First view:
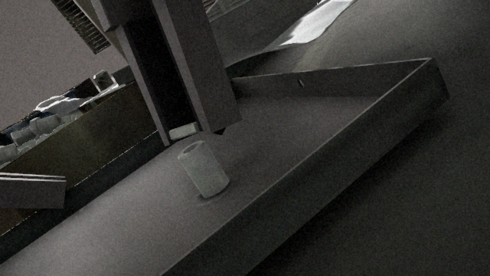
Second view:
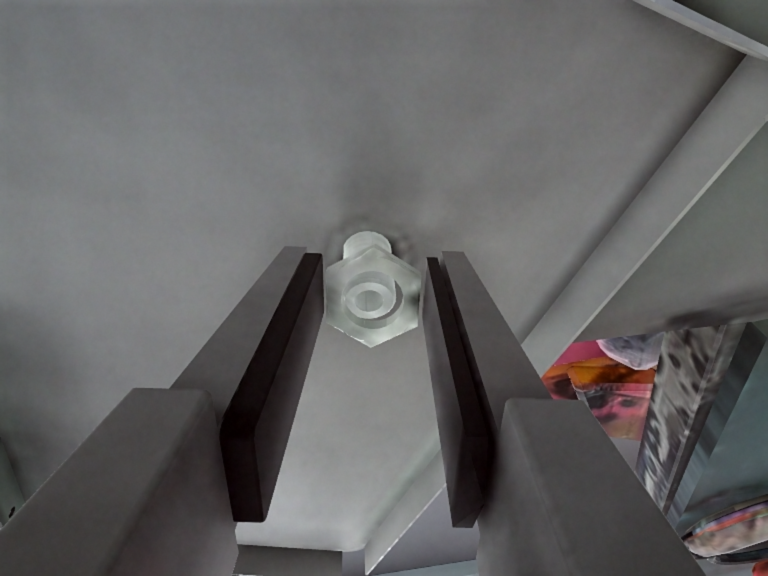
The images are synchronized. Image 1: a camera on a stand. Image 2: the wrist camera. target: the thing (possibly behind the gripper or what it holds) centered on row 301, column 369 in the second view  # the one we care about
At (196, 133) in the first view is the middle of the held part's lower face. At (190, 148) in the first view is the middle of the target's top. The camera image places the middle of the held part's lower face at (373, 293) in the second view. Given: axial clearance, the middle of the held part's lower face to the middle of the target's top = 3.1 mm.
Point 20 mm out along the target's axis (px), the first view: (158, 99)
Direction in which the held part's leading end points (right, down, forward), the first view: [0.31, 0.95, 0.04]
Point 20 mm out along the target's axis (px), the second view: (372, 381)
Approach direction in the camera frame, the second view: [-0.05, -0.64, 0.77]
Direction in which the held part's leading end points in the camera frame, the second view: [0.02, -0.35, 0.93]
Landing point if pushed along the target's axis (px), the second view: (372, 283)
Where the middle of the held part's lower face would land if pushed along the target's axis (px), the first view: (200, 140)

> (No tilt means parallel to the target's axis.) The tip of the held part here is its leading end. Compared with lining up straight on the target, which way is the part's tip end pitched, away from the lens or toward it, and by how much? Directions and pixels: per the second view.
Away from the lens, 19°

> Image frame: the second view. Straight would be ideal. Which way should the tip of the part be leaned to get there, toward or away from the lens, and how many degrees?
Toward the lens, 19°

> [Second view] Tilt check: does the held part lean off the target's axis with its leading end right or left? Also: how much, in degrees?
4° right

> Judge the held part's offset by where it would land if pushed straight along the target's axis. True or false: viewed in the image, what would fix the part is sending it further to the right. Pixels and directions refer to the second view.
False

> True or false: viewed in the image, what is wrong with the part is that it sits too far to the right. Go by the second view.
True

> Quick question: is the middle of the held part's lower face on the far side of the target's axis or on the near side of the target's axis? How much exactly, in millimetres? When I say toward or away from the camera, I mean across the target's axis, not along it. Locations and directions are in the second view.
4.7 mm to the near side

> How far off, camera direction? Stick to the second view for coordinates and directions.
4.7 mm too close to the camera.

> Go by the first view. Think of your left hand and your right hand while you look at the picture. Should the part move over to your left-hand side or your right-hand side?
It should move over to the left-hand side.
